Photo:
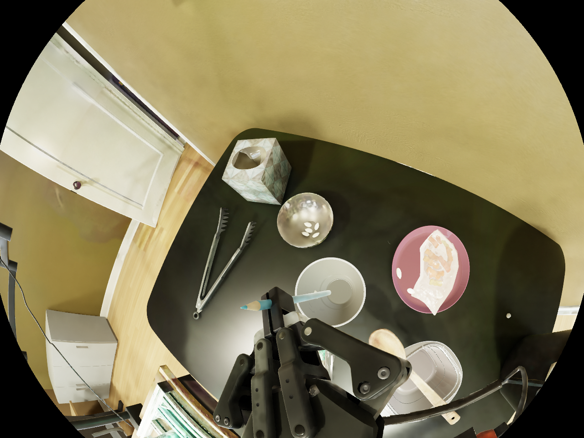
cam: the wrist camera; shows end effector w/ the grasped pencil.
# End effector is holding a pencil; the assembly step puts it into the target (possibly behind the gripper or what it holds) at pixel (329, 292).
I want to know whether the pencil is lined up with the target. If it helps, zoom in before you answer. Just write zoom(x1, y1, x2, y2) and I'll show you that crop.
zoom(250, 220, 370, 340)
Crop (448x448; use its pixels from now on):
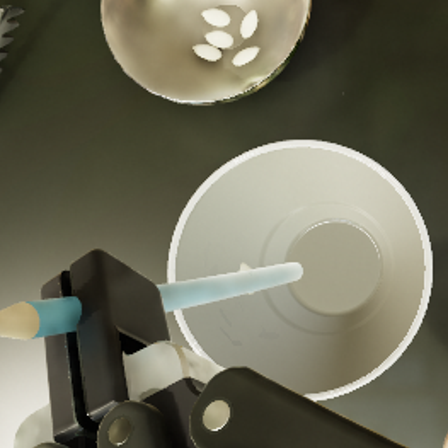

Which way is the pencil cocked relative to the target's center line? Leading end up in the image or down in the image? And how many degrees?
3° up

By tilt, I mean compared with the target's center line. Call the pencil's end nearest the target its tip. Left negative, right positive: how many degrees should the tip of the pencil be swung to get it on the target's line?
-10°

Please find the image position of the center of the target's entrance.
[297, 271]

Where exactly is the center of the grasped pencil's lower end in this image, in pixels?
[294, 271]

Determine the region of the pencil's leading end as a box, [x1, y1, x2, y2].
[285, 261, 303, 280]

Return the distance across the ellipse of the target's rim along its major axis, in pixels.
253

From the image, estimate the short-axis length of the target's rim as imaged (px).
247

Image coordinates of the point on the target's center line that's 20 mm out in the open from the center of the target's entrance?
[289, 271]

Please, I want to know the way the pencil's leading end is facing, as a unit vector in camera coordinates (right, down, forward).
[0.46, 0.26, 0.85]

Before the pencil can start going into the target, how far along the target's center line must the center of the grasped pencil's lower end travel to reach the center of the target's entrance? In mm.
Unclear from nearly end-on: roughly 0 to 18 mm. A side view would settle it.

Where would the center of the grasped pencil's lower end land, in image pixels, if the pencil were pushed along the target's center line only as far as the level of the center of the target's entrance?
[296, 271]
